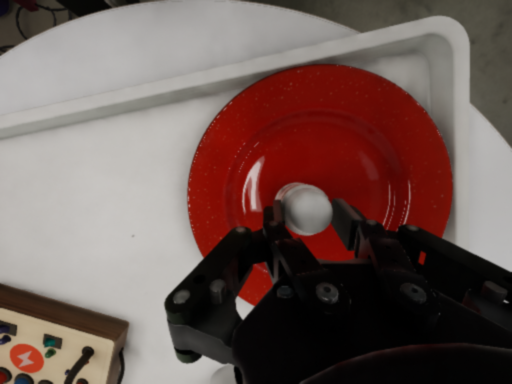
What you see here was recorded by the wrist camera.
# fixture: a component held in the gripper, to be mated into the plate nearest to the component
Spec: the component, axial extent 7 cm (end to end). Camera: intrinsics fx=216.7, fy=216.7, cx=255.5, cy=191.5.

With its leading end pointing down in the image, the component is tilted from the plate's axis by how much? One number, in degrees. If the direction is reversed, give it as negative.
11
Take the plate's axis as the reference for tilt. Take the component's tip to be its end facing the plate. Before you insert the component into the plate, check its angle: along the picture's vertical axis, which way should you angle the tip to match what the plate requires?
Up
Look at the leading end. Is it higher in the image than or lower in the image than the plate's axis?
Lower
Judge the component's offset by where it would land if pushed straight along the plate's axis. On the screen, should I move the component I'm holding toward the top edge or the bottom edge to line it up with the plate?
top
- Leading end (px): (296, 205)
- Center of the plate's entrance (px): (313, 200)
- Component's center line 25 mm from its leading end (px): (301, 207)
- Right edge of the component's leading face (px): (320, 205)
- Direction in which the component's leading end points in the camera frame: [0.04, -0.01, 1.00]
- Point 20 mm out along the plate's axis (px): (317, 205)
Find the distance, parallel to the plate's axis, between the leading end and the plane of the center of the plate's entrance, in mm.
Can't tell exactly at this size: about 0 to 18 mm. A closer look would settle it.
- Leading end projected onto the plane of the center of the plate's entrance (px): (295, 203)
